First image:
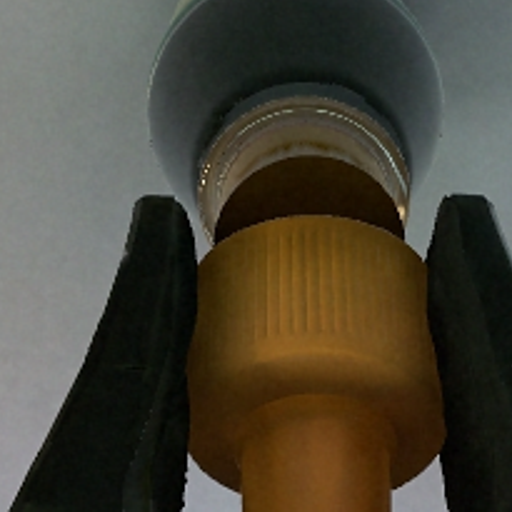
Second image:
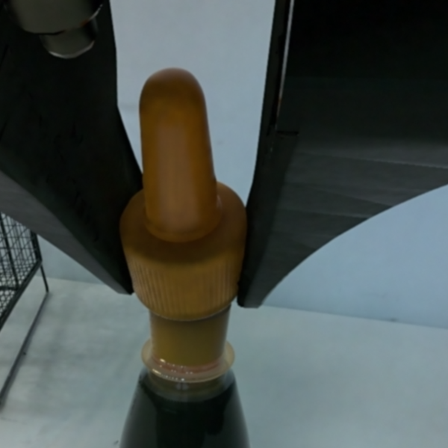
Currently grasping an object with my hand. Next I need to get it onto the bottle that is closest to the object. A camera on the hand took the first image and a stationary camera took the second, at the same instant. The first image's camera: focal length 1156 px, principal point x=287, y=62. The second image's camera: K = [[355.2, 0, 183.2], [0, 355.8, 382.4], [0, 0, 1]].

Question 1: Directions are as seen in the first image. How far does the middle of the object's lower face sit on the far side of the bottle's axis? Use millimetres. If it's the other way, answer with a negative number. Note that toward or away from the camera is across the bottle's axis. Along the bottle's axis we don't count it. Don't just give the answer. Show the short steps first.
The first image: leading end at x=310, y=300, bottle at x=309, y=247
The second image: leading end at x=187, y=275, bottle at x=189, y=301
Let g be the gap along the axis, d the offset away from the first image's camera, and s the offset to the right in the first image
s ≈ -0.5 mm
In the first image it looks 6.4 mm out along the axis: 0.37 g + 0.93 d = 6.4
In the second image it looks 6.8 mm out along the axis: 0.9 g - 0.44 d - 0.03 s = 6.8
Solving: g = 9.1 mm, d = 3.3 mm
Final answer: 3.3
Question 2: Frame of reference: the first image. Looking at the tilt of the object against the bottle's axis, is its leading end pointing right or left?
Right
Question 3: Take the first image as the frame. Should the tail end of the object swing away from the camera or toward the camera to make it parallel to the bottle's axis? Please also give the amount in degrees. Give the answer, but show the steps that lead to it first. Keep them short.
If it were straight, the object would be seen about 24° from end-on
It's seen about 50° from end-on
Its tail end leans 50 - 24 = 26° away from the camera, so its leading end points toward the camera
Final answer: Toward, 26 degrees
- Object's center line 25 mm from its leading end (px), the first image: x=316, y=483
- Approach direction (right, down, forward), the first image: [-0.02, -0.22, 0.98]
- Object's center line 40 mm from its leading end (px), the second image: x=173, y=116
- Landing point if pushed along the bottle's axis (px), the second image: x=187, y=305
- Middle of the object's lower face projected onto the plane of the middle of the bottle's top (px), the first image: x=308, y=270
